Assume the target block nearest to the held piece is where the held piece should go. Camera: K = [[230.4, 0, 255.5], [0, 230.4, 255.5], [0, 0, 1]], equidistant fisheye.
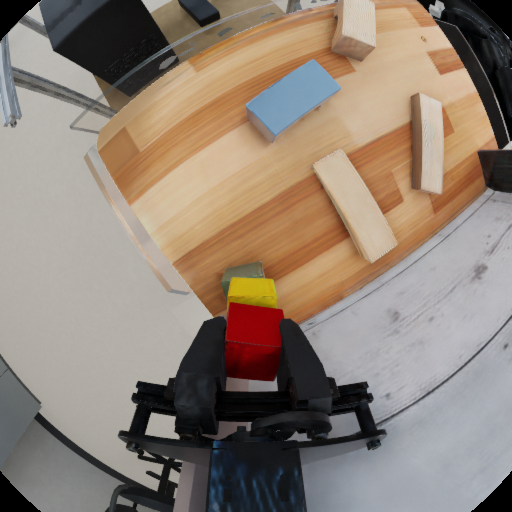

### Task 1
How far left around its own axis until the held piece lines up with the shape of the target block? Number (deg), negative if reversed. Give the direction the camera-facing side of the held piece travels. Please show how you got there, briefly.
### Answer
Across its leading end, its midline runs from (226, 320) to (276, 327)
Matched to the target block, that would run from (225, 323) to (277, 324)
So it's rolled about 8° right
So: 8
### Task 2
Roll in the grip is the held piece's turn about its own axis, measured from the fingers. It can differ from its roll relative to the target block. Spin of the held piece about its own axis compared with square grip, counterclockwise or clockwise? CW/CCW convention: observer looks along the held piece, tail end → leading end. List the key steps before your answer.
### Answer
Across its leading end, its midline runs from (226, 320) to (276, 327)
Square in the fingers, that would run from (225, 323) to (277, 324)
So it's rolled about 10° clockwise
So: Clockwise
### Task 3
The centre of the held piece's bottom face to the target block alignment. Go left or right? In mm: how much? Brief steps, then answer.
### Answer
Leading end at (251, 324), target block at (251, 318)
Gap along the axis ≈ 6.1 mm
Pushed straight on, it lands at (251, 318)
Its miss has a component of 0.1 px left
Scale that way ≈ 1.69 px/mm
Offset = 0.1 / 1.69 = 0.1 mm
So: Right, 0.1 mm
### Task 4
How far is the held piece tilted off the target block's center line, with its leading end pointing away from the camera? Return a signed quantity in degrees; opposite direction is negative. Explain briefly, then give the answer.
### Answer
If it were straight, the held piece would be seen about 34° from end-on
It's seen about 42° from end-on
Its tail end leans 42 - 34 = 8° away from the camera, so its leading end points toward the camera
So: -8
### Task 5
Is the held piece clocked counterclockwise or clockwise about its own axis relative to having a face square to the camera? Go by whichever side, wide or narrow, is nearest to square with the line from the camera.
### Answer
Clockwise
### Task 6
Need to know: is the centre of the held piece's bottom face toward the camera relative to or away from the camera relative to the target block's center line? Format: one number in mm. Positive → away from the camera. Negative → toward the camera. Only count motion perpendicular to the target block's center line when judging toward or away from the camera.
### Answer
0.3
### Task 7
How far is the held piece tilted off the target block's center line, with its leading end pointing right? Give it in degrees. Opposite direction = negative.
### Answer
0
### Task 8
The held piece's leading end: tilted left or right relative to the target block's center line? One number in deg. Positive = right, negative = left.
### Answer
0
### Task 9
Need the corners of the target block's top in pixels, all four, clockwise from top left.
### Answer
(227, 295), (278, 297), (274, 338), (227, 336)
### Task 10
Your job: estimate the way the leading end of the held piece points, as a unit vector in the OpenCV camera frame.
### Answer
[-0.02, -0.42, 0.91]
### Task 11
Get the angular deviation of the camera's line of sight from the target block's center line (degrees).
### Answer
32 degrees
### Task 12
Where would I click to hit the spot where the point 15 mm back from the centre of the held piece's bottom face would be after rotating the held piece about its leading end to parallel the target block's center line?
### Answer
(251, 340)
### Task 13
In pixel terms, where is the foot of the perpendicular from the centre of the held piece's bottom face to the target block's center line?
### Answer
(251, 323)
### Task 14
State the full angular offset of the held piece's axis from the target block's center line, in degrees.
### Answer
8 degrees
